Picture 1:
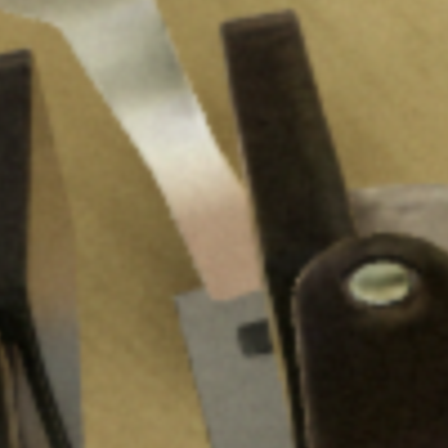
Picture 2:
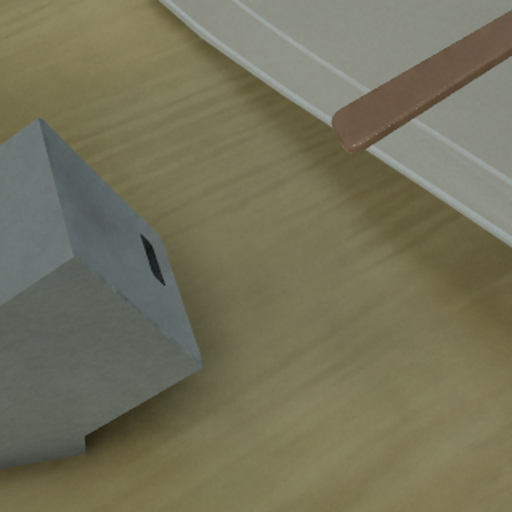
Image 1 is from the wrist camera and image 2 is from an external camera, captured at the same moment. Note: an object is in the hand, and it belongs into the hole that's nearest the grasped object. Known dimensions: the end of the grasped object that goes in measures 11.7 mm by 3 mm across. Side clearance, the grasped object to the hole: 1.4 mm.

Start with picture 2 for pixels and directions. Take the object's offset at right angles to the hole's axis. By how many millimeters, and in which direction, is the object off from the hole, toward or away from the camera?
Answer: 2.0 mm toward the camera
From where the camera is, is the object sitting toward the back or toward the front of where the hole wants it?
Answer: front
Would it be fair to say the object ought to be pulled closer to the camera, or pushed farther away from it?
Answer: pushed
